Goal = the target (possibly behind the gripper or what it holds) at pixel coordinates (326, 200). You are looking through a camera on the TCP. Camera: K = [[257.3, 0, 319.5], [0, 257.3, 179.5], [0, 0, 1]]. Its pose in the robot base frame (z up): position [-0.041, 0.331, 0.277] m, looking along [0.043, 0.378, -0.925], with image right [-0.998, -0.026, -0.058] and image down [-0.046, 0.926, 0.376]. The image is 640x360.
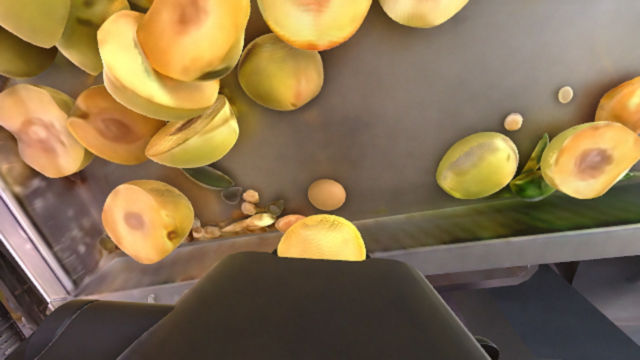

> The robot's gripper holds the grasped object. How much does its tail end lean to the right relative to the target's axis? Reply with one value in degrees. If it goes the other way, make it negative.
1
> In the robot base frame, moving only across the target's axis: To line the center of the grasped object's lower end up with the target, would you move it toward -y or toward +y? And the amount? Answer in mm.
-y, 9 mm
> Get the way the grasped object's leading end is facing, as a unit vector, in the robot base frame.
[0.02, 0.08, -1.00]
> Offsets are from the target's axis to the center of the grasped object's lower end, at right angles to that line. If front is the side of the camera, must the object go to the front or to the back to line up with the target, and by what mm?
To the front, 9 mm.
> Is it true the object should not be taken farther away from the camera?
Yes
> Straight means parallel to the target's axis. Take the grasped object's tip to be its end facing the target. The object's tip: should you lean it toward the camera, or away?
toward
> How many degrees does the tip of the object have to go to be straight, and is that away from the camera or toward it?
4°, toward the camera
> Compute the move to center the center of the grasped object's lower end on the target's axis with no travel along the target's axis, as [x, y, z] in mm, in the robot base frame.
[0.5, -9.0, 0.0]
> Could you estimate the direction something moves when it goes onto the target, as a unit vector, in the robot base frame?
[0.00, 0.00, -1.00]
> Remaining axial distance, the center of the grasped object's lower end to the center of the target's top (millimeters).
63 mm
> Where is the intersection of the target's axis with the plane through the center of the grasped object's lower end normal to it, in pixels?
(322, 246)
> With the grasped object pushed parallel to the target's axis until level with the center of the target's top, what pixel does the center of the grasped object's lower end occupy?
(326, 209)
